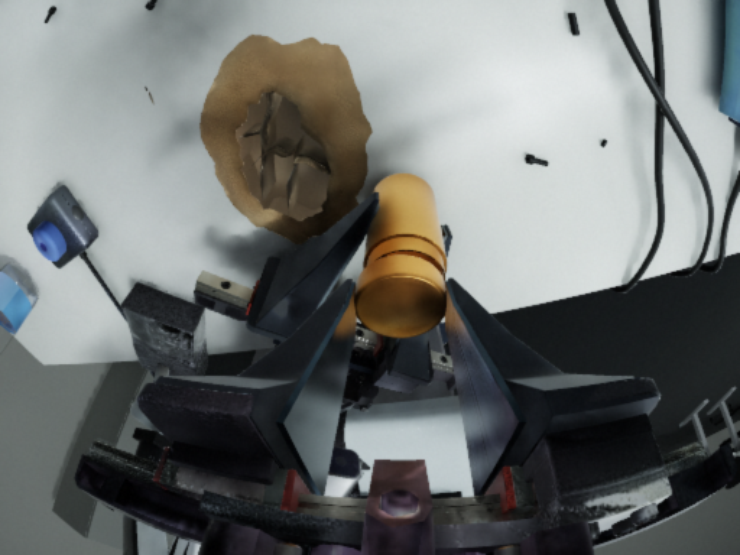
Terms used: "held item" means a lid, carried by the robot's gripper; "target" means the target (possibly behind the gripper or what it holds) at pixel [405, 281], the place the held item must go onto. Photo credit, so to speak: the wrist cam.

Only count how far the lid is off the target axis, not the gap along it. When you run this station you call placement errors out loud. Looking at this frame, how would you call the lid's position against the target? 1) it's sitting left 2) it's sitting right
1
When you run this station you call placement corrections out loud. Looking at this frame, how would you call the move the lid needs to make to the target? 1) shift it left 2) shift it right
2
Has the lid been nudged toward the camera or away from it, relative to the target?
Away from it
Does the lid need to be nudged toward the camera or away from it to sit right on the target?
Toward it
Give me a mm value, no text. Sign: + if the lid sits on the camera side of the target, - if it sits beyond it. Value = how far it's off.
-1.5
